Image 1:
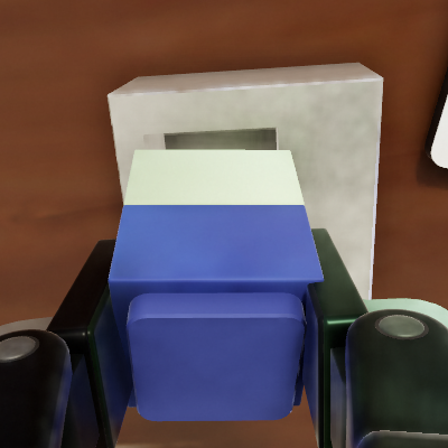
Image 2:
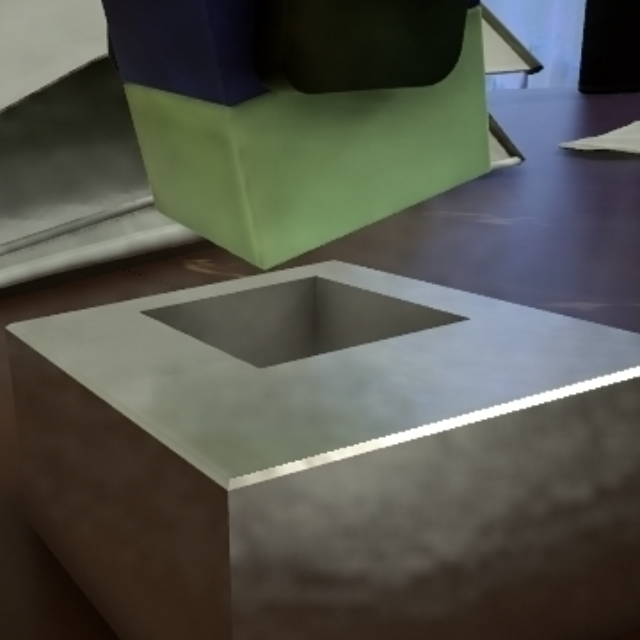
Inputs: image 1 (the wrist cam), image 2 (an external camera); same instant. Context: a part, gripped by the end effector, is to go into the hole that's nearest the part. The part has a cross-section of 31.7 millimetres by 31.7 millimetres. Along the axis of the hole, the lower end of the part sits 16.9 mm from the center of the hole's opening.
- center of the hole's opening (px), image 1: (214, 195)
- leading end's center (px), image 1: (212, 212)
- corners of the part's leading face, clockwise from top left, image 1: (134, 148), (290, 149), (277, 266), (145, 266)
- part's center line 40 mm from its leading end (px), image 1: (215, 355)
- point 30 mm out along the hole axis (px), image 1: (202, 244)
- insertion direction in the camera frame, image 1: [0.08, -0.41, 0.91]
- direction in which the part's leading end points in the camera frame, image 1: [-0.02, -0.63, 0.78]
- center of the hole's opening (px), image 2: (292, 315)
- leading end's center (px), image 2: (307, 194)
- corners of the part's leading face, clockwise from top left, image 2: (156, 212), (341, 134), (493, 171), (263, 272)
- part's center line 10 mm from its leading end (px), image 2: (295, 122)
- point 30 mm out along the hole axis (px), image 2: (291, 94)
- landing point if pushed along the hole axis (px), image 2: (307, 314)
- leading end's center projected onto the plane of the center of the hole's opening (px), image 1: (218, 188)
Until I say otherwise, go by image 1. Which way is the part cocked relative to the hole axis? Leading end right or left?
left
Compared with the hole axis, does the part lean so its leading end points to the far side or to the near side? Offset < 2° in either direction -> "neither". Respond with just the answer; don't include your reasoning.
near side
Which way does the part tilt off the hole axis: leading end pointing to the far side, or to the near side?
near side
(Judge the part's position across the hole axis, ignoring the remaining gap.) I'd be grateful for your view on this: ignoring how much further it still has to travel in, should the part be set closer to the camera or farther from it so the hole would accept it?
farther
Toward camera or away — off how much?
2 mm toward the camera.
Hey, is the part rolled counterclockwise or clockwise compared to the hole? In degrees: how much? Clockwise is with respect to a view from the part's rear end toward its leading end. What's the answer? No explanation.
clockwise, 5°
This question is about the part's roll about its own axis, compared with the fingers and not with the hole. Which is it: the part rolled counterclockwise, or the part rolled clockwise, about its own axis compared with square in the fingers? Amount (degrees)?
clockwise, 4°
